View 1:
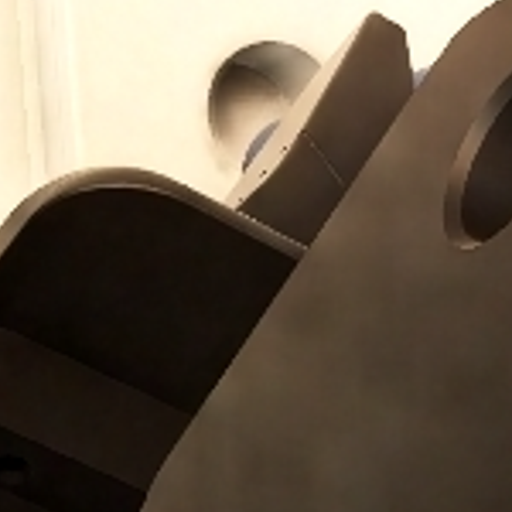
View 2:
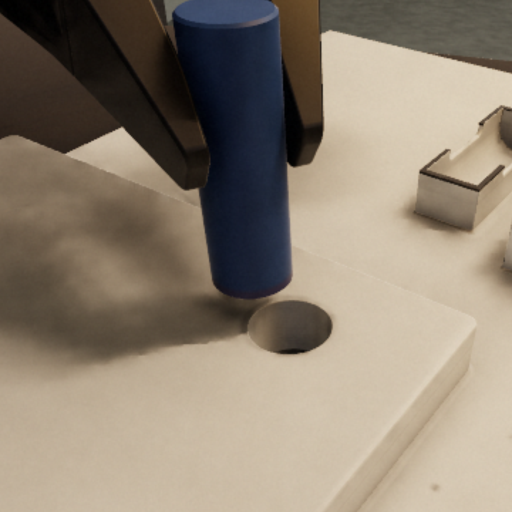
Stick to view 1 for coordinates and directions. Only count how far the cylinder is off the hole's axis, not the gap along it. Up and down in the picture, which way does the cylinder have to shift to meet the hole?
Up

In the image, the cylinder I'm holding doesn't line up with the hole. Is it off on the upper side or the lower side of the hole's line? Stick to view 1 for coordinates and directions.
lower

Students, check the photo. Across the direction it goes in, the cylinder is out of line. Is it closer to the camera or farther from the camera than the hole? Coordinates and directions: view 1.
Closer

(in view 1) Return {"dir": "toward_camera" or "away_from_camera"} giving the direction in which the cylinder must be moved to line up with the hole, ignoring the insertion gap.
{"dir": "away_from_camera"}
